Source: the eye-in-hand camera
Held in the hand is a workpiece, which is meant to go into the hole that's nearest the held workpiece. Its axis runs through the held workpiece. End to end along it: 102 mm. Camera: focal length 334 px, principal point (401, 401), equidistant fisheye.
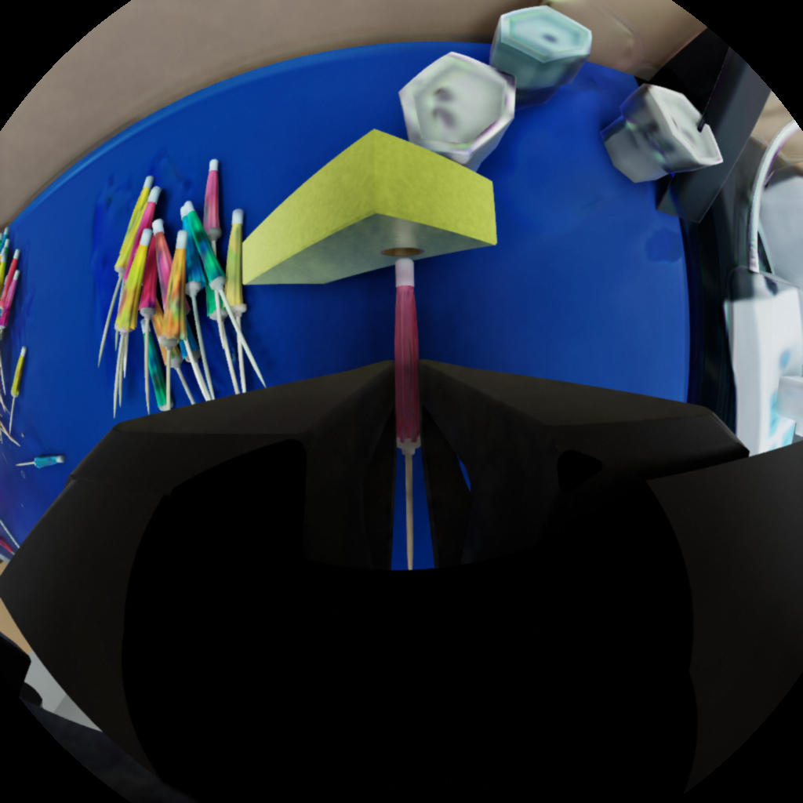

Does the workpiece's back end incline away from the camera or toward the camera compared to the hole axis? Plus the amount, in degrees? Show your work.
If it were straight, the workpiece would be seen about 79° from end-on
It's seen about 74° from end-on
Its back end leans 79 - 74 = 5° toward the camera, so its leading end points away from the camera
Answer: Toward, 5 degrees
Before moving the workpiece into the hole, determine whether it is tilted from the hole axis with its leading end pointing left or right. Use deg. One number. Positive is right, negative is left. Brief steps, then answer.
Leading end at (404, 258)
50 mm back along its center line: (408, 435)
If it were straight, that would be at (409, 431)
The difference has a component of 1.3 px left
At about 3.44 px/mm, that's 1.3 / 3.44 = 0.4 mm
Its back end leans asin(0.4 / 50) = 0° that way
Answer: 0
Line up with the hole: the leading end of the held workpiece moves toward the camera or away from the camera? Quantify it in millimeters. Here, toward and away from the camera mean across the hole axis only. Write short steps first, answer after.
Leading end at (404, 258), hole at (402, 252)
Gap along the axis ≈ 1.6 mm
Pushed straight in, it lands at (404, 253)
Its miss has a component of 1.2 px away from the camera
Scale that way ≈ 0.75 px/mm
Offset = 1.2 / 0.75 = 1.6 mm
Answer: Toward, 1.6 mm
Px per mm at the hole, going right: 3.7
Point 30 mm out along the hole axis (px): (405, 359)
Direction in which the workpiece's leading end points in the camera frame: [-0.02, -0.99, -0.16]
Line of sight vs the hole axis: 78 degrees
